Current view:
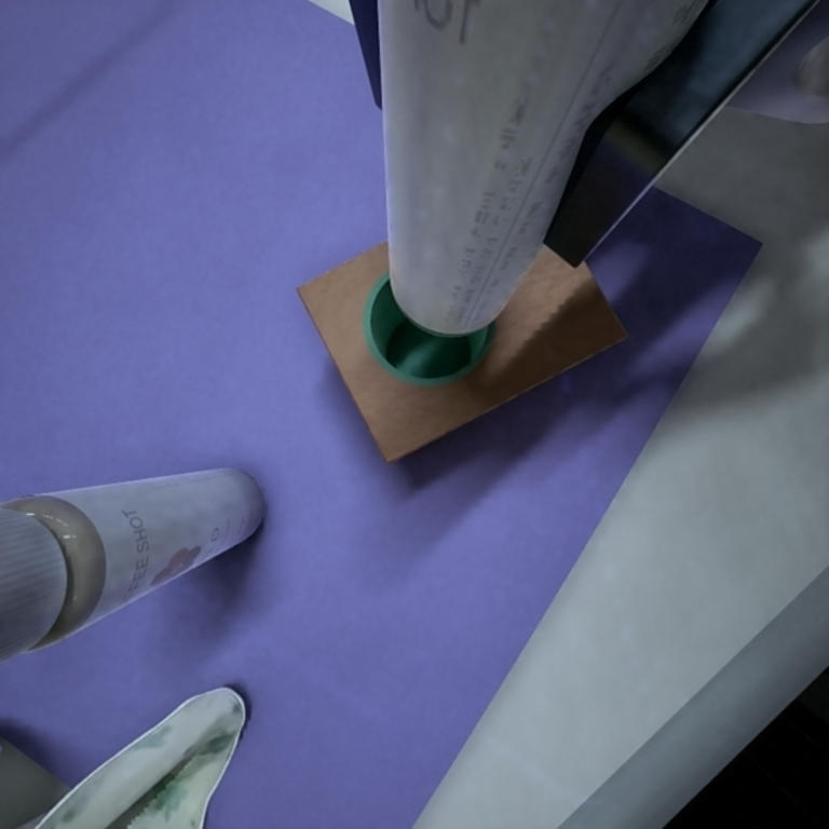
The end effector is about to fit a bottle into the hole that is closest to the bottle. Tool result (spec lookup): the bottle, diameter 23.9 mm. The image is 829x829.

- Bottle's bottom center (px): [449, 284]
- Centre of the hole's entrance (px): [428, 320]
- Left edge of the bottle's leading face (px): [392, 278]
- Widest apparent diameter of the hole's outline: 118 px
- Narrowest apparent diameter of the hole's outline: 115 px
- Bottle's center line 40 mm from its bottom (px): [506, 79]
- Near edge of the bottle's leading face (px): [444, 339]
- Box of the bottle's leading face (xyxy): [392, 232, 505, 339]
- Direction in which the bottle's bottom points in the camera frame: [-0.04, 0.14, 0.99]
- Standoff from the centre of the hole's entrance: 0.0077 m
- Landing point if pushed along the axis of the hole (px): [446, 298]

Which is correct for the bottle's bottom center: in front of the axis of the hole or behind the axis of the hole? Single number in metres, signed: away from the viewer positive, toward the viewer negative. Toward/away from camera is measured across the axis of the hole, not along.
0.0052

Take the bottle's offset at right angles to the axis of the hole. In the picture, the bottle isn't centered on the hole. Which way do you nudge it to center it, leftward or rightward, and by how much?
Leftward, 3.6 mm

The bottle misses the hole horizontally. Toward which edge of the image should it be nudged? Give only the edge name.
left

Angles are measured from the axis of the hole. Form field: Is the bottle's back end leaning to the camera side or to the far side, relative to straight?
The back end leans 5° to the far side.

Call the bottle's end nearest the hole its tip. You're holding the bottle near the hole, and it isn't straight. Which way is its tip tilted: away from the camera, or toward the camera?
toward
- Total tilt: 6°
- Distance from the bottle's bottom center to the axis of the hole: 0.0063 m
